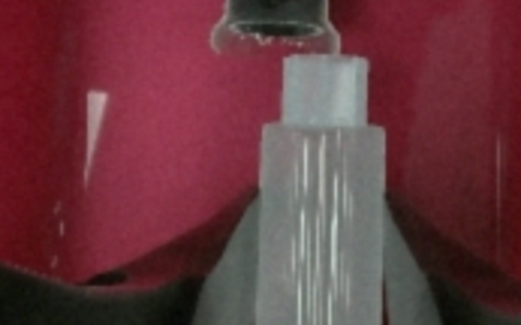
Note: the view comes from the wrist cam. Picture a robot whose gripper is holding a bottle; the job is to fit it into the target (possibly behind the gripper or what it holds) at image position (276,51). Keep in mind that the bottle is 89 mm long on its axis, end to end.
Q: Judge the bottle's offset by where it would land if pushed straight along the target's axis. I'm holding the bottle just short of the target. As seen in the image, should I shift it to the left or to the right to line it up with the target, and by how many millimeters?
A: To the left, 14.8 mm
